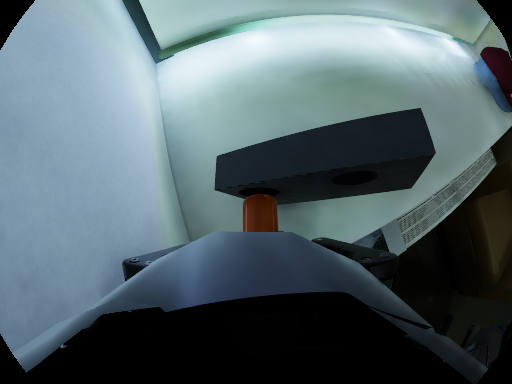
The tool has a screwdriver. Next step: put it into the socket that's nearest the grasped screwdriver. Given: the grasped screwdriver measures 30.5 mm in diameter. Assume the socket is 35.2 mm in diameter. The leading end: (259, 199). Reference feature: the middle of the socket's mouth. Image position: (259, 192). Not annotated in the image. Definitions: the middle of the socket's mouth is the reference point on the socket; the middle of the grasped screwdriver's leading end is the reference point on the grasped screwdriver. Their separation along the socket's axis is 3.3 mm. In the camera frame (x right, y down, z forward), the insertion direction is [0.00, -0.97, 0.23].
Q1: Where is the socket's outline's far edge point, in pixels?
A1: (259, 197)

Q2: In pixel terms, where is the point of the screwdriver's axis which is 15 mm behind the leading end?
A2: (260, 215)

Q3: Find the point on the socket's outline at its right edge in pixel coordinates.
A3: (279, 192)

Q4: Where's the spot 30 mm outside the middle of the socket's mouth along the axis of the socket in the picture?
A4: (259, 228)

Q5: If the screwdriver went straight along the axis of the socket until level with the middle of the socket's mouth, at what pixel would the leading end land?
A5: (259, 195)

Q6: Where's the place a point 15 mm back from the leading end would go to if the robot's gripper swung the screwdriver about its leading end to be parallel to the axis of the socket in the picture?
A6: (259, 215)

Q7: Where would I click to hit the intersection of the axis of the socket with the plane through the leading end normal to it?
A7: (259, 196)

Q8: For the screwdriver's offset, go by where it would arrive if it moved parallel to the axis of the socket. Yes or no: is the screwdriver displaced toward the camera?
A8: No

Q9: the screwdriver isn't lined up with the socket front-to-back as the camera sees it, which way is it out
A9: back, away from the camera

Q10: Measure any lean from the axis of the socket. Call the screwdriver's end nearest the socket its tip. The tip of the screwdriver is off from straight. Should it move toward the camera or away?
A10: toward

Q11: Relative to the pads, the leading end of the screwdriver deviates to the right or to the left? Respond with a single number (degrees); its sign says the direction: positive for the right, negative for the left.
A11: 0

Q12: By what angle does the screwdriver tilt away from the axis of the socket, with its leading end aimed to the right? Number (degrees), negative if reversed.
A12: -1
